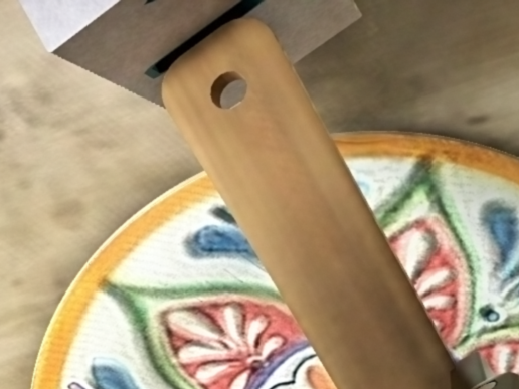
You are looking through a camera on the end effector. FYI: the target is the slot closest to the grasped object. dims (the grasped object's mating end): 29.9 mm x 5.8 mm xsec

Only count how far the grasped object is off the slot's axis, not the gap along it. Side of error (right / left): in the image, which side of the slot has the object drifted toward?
Left
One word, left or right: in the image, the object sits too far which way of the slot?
left
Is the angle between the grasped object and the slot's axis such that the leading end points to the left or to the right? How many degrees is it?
0.8° right
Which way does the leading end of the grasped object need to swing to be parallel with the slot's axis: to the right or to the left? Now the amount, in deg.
0.8° left
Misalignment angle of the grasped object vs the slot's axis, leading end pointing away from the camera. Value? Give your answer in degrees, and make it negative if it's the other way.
6.6
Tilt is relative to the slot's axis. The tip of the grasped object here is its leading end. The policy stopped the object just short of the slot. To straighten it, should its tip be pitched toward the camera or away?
Its tip should be pitched toward the camera.
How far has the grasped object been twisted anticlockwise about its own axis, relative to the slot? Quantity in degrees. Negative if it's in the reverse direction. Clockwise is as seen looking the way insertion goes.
-0.5
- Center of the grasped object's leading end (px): (205, 45)
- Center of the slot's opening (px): (208, 33)
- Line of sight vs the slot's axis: 65.1°
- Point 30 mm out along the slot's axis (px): (272, 141)
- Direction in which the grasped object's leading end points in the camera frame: [-0.47, -0.85, 0.23]
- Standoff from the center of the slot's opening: 2.1 mm
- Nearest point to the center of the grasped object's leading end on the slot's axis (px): (212, 41)
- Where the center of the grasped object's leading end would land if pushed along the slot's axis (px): (201, 38)
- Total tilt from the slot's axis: 6.7°
